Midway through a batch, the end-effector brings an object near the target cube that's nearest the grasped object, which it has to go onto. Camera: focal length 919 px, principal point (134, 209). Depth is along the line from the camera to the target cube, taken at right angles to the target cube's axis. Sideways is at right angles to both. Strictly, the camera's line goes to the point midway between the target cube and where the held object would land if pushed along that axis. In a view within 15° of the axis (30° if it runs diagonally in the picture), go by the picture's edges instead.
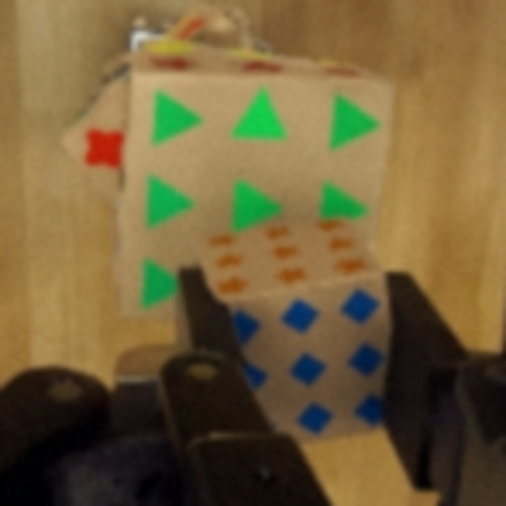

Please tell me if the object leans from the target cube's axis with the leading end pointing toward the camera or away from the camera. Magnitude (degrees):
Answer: 4 deg toward
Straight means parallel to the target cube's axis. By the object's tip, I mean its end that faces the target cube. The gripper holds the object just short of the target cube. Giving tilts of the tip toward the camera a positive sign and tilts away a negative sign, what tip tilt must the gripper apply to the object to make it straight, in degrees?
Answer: -4°
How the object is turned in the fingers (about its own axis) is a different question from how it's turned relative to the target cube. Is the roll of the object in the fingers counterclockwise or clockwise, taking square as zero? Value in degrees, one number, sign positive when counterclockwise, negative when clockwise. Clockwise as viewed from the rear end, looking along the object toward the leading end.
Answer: 11
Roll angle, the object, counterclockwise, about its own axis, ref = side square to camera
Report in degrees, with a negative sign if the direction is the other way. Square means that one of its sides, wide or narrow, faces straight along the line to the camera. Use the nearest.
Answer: -12
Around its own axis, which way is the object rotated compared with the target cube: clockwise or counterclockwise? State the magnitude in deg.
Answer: 12 deg counterclockwise
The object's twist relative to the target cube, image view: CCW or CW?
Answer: CCW
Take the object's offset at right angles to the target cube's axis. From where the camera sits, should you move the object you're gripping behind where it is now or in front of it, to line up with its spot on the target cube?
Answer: In front
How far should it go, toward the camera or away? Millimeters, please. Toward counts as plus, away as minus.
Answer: +14.2 mm
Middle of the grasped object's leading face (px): (279, 293)
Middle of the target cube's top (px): (251, 205)
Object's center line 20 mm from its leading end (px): (297, 340)
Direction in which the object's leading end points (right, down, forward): [-0.01, -0.33, 0.94]
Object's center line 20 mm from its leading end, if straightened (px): (294, 333)
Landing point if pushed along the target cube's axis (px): (269, 266)
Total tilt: 4 deg
